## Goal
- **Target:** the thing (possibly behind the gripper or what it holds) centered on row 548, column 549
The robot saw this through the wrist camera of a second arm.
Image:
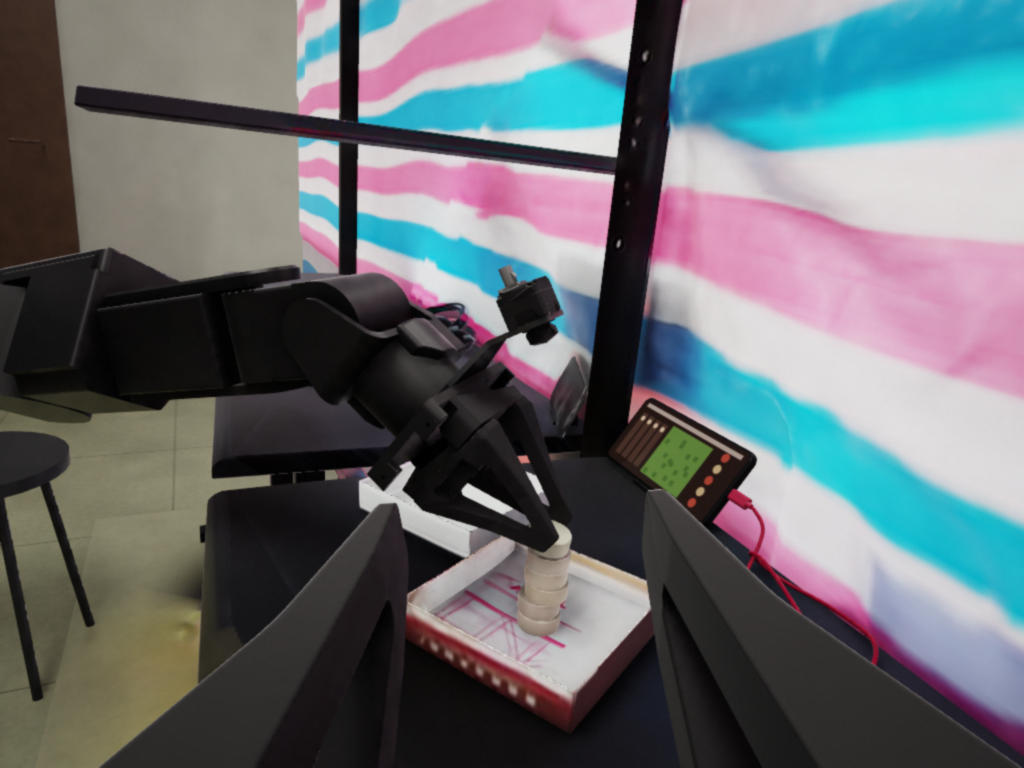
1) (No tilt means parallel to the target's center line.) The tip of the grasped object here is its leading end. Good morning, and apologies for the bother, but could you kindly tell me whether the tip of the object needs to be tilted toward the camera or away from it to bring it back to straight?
Toward
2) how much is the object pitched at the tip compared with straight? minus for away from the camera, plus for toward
-3°
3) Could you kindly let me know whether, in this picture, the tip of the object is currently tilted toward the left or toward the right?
The tip is tilted toward the left.
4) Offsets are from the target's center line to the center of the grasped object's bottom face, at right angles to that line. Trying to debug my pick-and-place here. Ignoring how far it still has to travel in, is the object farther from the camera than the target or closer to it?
Closer
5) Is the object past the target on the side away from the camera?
No
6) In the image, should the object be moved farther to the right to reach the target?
Yes
